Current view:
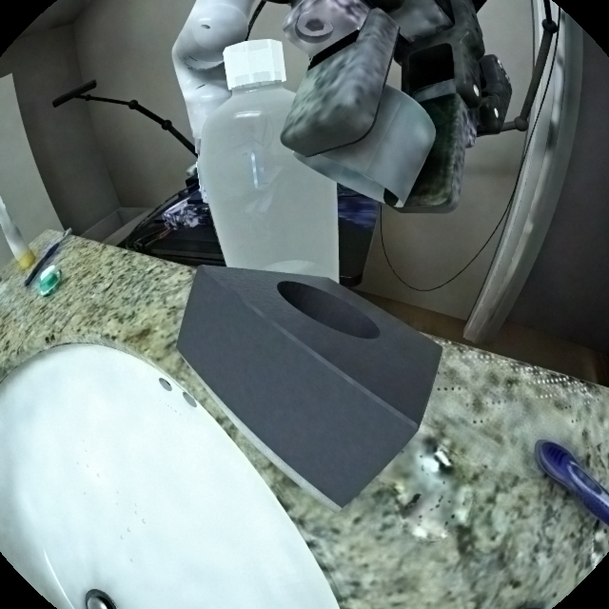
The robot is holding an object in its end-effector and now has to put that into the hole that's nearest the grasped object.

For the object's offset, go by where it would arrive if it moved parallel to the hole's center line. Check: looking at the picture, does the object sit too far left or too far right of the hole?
Too far left
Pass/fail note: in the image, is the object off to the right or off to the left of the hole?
Off to the left
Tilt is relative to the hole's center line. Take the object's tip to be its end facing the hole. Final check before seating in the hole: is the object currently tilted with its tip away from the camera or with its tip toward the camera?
It is tilted with its tip 2° away from the camera.
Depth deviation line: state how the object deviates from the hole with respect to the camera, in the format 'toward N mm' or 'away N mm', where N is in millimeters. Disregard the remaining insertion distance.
toward 7 mm
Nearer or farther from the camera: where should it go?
farther
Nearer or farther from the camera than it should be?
nearer
